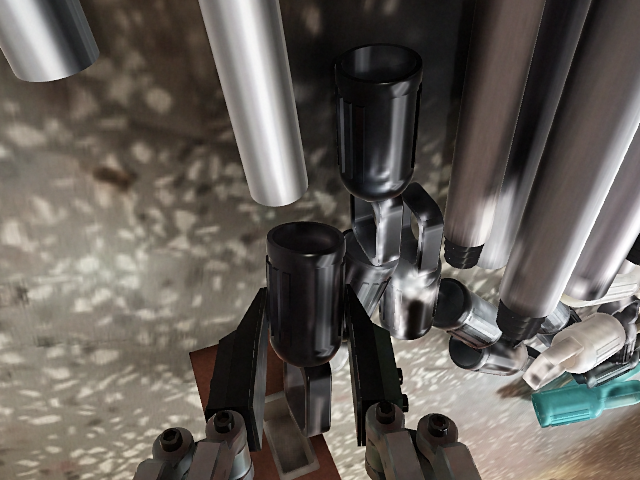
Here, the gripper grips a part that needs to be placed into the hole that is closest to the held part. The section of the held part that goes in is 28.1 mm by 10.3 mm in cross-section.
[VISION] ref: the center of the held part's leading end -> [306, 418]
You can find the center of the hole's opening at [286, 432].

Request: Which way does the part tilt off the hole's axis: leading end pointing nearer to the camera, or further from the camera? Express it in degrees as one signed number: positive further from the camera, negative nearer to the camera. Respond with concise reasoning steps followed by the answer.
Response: If it were straight, the part would be seen about 28° from end-on
It's seen about 46° from end-on
Its tail end leans 46 - 28 = 18° further from the camera, so its leading end points nearer to the camera
=> -18
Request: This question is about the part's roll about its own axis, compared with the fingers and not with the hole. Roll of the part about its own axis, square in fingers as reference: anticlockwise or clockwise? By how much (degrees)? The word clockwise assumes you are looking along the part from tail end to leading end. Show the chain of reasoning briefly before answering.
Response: Across its leading end, its midline runs from [294, 422] to [317, 415]
Square in the fingers, that would run from [293, 418] to [318, 419]
So it's rolled about 21° anticlockwise
=> Anticlockwise, 21°
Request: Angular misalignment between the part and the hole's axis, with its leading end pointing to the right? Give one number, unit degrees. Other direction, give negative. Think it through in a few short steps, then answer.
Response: Leading end at [306, 418]
50 mm back along its center line: [309, 316]
If it were straight, that would be at [306, 347]
The difference has a component of 4.6 px to the right
At about 2.79 px/mm, that's 4.6 / 2.79 = 1.6 mm
Its tail end leans asin(1.6 / 50) = 2° that way, so its leading end points to the left
=> -2
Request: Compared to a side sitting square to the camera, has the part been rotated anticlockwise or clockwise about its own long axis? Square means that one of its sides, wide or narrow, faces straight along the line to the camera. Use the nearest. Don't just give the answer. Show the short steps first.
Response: Across its leading end, its midline runs from [294, 422] to [317, 415]
Square to the camera, that would run from [293, 418] to [318, 419]
So it's rolled about 23° anticlockwise
=> Anticlockwise
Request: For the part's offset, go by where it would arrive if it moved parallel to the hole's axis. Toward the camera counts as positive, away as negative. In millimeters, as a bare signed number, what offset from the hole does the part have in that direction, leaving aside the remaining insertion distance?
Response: -3.1
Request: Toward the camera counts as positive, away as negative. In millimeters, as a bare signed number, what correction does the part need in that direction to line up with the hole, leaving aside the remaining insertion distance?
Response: 3.1
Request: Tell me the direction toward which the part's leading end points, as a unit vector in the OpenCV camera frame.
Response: [-0.04, 0.91, 0.42]
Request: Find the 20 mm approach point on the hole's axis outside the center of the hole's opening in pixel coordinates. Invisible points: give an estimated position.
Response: [284, 407]
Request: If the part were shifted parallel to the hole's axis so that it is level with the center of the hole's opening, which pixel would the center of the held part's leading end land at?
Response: [306, 424]
